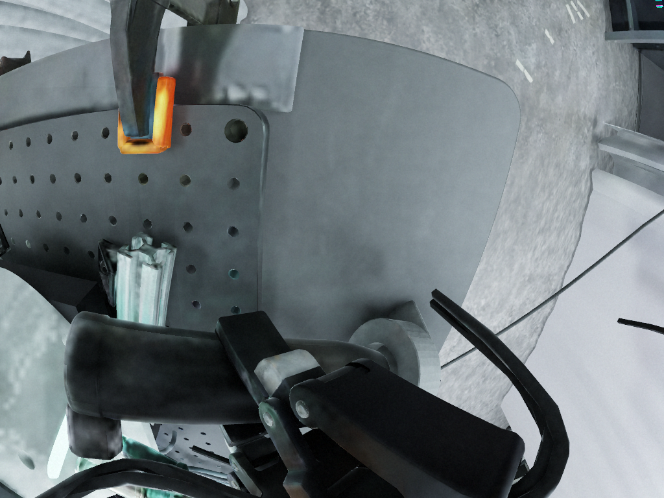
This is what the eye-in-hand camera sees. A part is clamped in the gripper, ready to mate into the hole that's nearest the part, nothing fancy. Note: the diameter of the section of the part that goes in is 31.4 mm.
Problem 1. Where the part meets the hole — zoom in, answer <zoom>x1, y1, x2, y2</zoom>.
<zoom>110, 178, 430, 498</zoom>
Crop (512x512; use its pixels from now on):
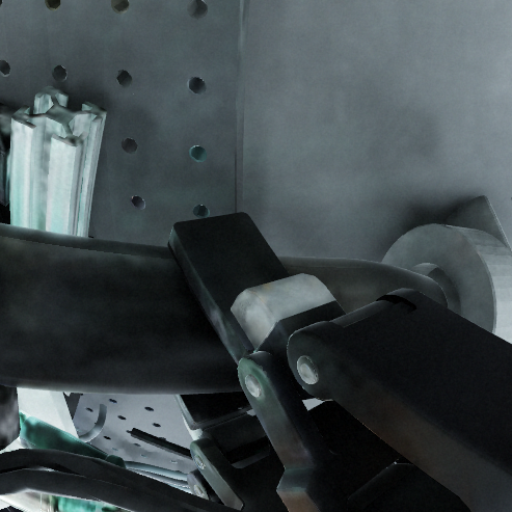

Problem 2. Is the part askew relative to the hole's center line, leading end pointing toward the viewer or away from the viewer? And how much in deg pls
0°

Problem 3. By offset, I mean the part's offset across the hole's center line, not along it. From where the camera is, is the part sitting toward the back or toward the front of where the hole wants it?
front

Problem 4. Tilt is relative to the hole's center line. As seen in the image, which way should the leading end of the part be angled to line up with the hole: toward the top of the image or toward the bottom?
bottom

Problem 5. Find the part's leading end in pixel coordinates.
[425, 310]

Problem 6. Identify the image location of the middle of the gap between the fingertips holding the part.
[185, 274]

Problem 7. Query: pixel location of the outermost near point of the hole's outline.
[461, 311]

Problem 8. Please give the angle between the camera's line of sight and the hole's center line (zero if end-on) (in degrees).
46

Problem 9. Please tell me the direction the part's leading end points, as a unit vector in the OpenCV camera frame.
[0.81, 0.19, 0.55]

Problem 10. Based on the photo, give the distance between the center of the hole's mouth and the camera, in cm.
17.6 cm

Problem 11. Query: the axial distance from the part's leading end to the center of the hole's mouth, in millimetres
1.2

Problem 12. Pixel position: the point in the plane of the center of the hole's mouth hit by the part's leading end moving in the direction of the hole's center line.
[428, 310]
